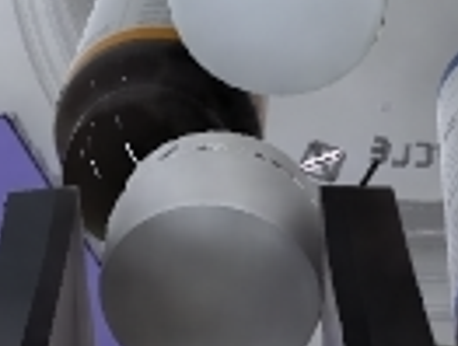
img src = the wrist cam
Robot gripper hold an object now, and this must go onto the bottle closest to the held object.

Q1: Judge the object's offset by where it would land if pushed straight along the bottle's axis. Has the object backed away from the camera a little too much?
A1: No
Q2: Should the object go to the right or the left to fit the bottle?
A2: It should go to the left.
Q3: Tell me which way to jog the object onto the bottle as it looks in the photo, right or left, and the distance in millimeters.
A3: Left, 8.5 millimeters
